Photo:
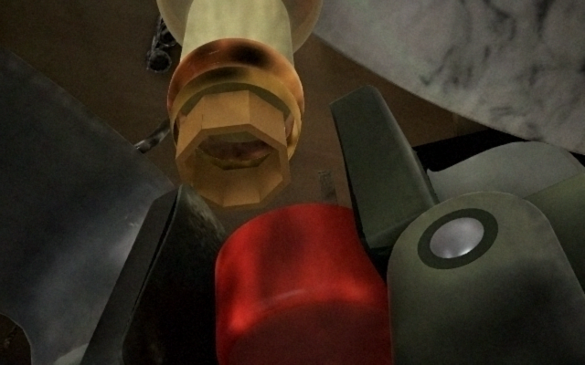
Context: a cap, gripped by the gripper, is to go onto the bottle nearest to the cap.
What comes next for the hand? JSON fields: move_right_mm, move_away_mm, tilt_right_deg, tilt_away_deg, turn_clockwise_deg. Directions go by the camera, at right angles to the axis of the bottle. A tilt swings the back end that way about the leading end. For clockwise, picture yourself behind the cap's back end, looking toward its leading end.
{"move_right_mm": -9.8, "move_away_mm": 1.1, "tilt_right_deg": -2, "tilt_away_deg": -1, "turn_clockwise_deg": 0}

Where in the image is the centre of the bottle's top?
[234, 171]

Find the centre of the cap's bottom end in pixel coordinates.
[306, 267]

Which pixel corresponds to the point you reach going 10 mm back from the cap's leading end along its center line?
[316, 330]

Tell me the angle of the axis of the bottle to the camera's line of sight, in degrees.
39°

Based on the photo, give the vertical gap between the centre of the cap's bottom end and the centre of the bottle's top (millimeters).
23.0 mm

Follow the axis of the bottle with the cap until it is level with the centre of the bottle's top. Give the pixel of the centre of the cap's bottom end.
[293, 162]

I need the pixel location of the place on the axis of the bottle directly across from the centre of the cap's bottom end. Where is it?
[234, 277]
